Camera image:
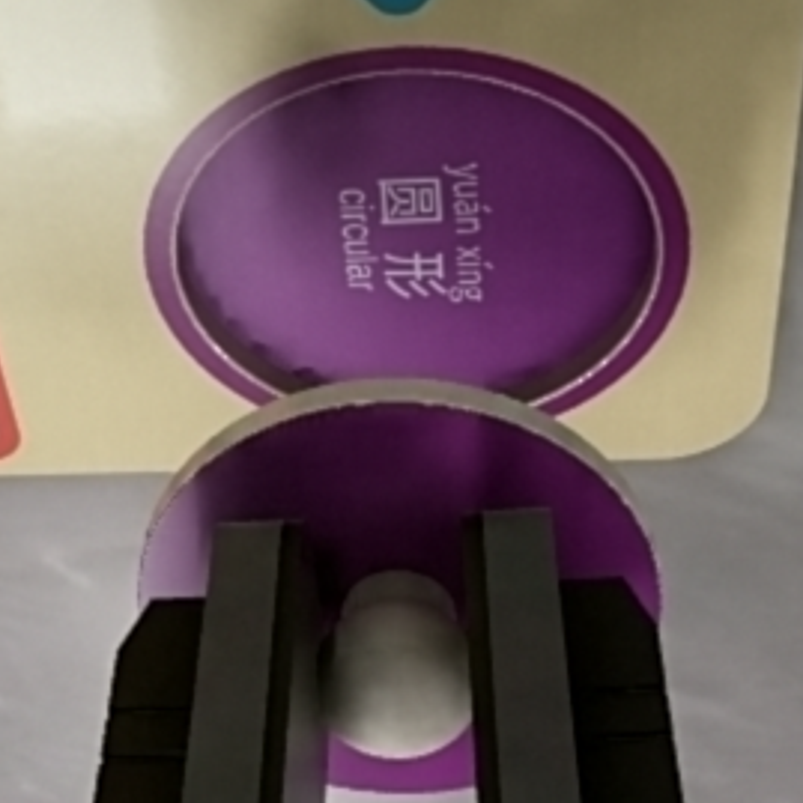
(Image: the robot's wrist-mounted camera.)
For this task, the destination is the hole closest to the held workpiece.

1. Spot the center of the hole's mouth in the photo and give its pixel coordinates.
x=416, y=264
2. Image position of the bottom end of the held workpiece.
x=399, y=586
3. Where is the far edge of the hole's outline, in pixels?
x=413, y=425
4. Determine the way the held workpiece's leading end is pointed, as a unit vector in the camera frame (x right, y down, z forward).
[0.03, -0.58, 0.81]
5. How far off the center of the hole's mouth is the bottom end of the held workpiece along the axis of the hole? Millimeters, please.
31 mm
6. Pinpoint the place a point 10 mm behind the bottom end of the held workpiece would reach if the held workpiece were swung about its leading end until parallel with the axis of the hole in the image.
x=398, y=688
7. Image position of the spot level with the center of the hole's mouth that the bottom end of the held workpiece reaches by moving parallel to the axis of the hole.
x=403, y=317
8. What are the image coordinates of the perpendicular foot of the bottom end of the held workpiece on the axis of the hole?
x=413, y=534
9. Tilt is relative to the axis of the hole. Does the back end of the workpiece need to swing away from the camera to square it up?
Yes
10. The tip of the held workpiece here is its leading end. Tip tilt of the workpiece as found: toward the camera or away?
As found, the tip is tilted 11° away from the camera.
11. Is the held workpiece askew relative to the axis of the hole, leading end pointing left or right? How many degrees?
right, 1°
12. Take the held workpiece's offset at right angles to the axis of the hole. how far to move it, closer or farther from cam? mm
closer, 7 mm
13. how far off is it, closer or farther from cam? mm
farther, 7 mm
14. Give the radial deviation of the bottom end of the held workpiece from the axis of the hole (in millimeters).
7 mm
